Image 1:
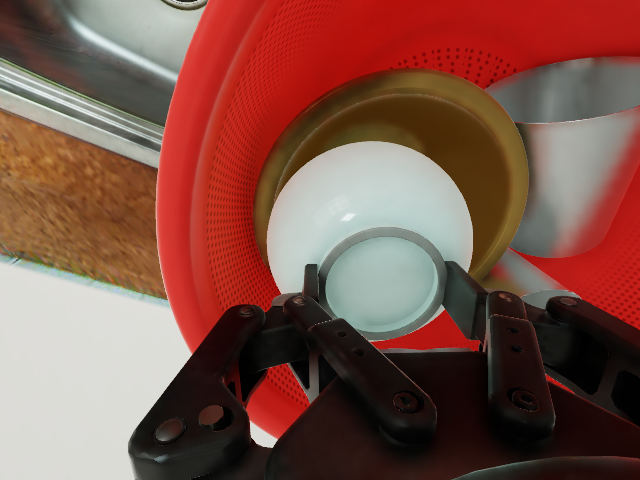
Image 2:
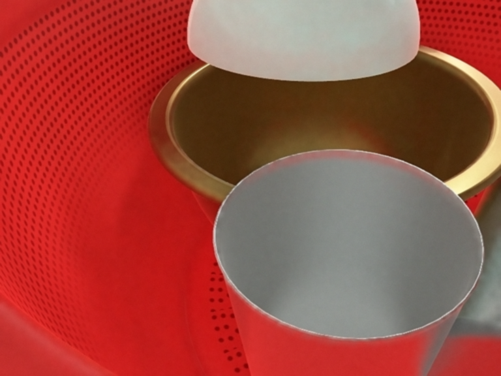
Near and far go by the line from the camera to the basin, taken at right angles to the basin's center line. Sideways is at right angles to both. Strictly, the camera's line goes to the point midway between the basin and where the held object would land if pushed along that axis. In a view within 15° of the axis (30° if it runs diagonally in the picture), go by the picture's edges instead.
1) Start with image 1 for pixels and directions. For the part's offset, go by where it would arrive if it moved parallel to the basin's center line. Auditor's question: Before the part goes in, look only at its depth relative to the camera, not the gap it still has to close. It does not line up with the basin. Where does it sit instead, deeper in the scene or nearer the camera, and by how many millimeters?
Nearer the camera, 12 mm
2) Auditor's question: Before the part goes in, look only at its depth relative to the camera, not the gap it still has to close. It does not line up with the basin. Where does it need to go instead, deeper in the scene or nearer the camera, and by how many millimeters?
Deeper in the scene, 12 mm
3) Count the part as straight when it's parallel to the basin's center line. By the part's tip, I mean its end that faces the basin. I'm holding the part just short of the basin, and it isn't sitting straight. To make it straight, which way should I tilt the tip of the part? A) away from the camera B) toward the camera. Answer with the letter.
B
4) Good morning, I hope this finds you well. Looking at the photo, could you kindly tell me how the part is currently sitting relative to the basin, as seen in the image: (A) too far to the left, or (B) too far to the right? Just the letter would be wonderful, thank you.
A
